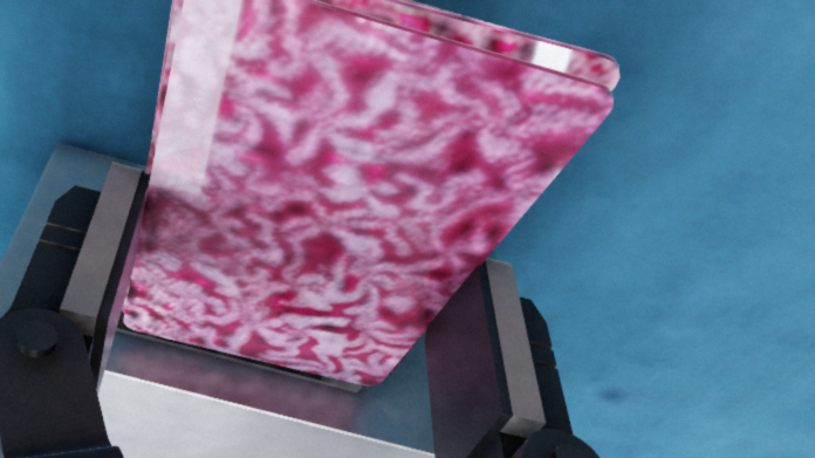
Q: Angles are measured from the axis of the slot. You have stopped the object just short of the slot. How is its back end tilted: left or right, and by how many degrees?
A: Right, 2°

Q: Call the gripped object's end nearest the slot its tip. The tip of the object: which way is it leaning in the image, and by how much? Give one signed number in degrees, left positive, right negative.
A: 2°

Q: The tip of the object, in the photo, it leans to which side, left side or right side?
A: left

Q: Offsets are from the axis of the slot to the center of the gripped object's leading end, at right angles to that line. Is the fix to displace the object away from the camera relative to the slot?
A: Yes

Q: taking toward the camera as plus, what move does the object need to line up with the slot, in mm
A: -2.9 mm

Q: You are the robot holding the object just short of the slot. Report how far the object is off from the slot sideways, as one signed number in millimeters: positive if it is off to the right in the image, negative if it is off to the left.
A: +10.8 mm

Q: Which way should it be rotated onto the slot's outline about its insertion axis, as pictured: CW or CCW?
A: CW

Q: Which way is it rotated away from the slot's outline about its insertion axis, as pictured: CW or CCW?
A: CCW

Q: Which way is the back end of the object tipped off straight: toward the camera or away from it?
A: The back end is tipped toward the camera.

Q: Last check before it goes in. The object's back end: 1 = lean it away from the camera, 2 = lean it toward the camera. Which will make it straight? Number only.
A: 1
